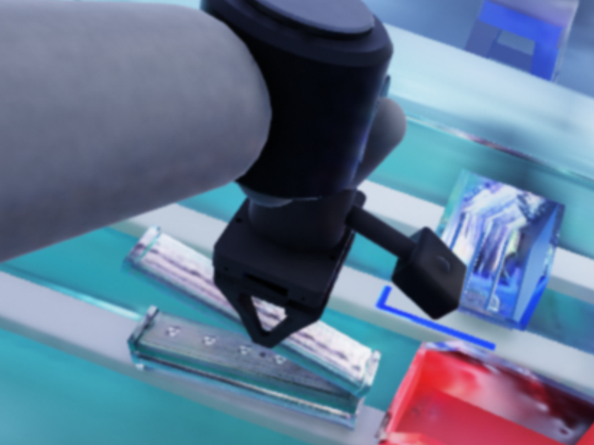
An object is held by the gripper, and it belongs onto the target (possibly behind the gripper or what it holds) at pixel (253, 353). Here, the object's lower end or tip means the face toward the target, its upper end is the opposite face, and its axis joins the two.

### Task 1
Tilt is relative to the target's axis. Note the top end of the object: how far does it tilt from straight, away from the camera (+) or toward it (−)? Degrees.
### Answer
-5°
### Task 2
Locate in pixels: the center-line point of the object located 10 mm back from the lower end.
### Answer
(263, 312)
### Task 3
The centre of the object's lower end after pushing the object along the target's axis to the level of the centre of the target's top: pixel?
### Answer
(259, 365)
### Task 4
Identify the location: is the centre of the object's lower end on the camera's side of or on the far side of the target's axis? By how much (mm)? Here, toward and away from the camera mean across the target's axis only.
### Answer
Camera's side, 11.5 mm
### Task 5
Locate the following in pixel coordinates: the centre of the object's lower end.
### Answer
(258, 320)
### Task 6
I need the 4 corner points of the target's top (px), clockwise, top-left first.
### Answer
(160, 309), (360, 367), (349, 399), (141, 338)
